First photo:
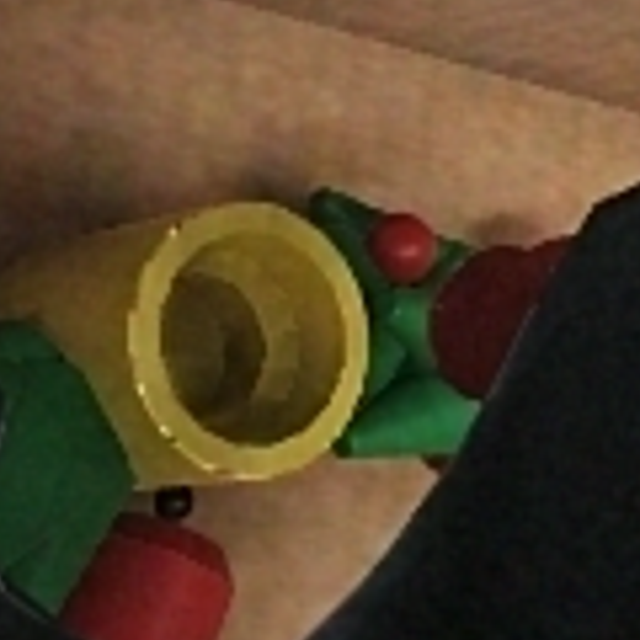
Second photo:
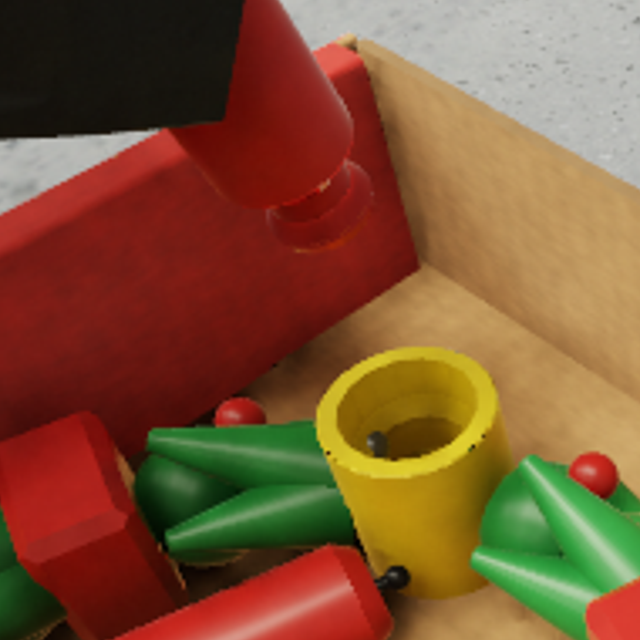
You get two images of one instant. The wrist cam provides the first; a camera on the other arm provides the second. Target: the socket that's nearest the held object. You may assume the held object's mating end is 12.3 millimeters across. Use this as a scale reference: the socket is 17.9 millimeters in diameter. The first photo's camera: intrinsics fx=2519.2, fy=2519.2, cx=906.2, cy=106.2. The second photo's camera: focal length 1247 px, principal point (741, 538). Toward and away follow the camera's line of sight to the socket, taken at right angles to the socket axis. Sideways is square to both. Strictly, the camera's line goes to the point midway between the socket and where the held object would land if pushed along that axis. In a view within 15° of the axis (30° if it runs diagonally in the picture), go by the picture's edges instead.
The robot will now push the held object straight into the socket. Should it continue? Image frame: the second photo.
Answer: No. Swing the held object's tail end 13° right and 6° farther from the camera, pivoting on its leading end. Then guide it straight in.
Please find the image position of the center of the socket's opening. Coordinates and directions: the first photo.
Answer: (255, 337)
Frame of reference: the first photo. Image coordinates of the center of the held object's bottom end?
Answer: (485, 321)
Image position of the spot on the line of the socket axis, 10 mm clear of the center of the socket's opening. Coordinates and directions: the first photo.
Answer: (323, 326)
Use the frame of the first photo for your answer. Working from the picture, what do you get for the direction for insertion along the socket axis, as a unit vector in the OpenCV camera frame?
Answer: [-0.74, 0.15, 0.66]
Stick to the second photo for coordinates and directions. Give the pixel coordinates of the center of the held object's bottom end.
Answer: (328, 215)
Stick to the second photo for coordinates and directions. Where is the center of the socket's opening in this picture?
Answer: (407, 407)
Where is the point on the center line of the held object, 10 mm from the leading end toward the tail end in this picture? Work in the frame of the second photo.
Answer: (282, 150)
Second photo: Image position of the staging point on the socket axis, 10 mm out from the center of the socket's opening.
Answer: (389, 353)
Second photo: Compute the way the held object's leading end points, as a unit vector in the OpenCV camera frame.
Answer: [0.19, 0.45, 0.87]
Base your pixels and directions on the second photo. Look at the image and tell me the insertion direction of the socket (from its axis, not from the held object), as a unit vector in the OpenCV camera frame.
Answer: [0.02, 0.61, 0.79]
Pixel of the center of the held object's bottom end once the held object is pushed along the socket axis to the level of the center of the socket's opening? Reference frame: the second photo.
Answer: (395, 414)
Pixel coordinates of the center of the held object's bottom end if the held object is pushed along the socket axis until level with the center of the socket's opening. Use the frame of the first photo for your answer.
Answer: (250, 357)
